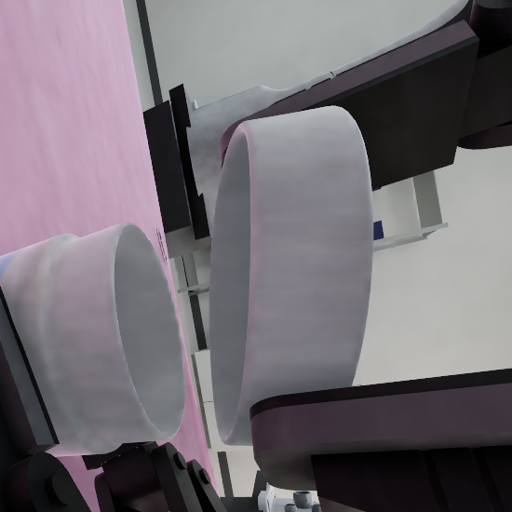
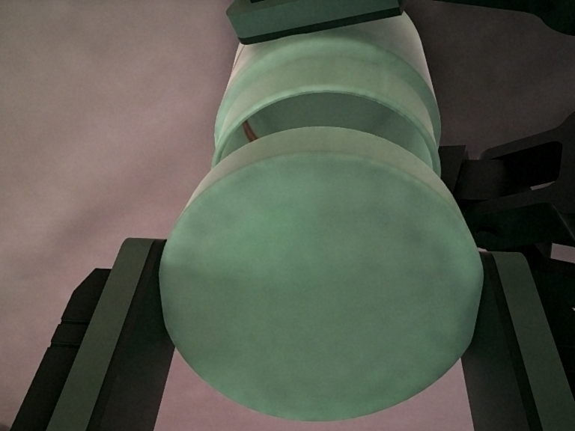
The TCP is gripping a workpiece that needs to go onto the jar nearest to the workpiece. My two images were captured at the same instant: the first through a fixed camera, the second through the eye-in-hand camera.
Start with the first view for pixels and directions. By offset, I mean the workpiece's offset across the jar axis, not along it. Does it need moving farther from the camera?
Yes.

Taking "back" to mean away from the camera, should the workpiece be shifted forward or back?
back

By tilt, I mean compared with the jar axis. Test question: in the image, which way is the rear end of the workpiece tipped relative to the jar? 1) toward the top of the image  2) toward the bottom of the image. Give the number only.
2

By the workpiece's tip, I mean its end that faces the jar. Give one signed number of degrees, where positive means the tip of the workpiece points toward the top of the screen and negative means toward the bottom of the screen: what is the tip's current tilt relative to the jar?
11

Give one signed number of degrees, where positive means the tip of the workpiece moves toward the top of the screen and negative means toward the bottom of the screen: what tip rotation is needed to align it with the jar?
-11

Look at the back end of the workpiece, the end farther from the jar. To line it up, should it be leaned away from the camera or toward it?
Toward it

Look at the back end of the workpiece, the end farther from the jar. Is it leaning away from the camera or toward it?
Away

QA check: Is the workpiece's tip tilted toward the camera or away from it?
The tip is tilted 14° toward the camera.

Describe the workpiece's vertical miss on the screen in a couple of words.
Too far up

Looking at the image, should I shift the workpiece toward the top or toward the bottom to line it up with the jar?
Shift it toward the bottom of the image.

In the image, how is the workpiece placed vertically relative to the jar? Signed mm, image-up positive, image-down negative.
+4.2 mm
